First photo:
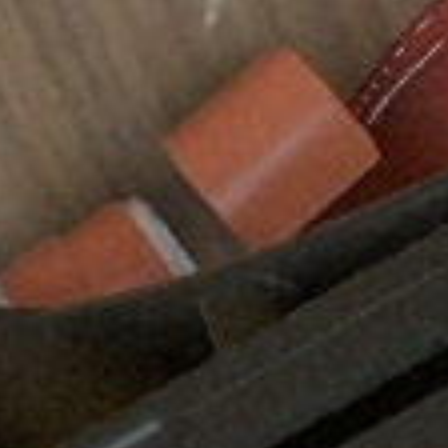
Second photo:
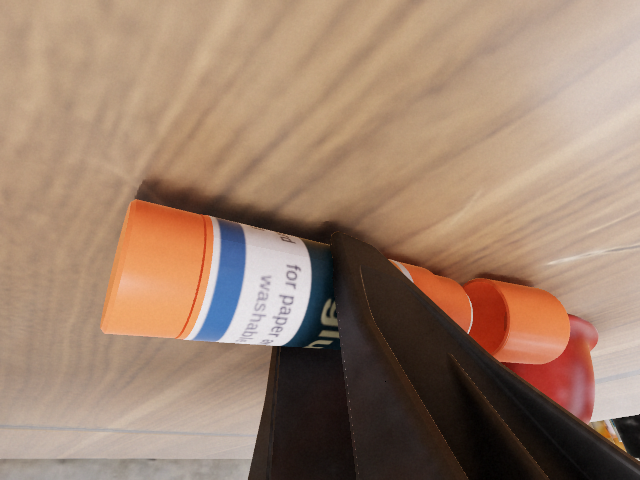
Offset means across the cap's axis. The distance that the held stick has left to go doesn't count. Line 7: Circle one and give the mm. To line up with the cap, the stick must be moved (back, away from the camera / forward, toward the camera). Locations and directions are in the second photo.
Forward, toward the camera, 2.7 mm
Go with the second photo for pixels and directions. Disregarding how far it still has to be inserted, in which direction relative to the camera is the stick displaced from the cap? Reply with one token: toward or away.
away
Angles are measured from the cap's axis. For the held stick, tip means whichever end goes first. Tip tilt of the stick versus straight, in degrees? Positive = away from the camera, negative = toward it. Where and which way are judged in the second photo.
+11°
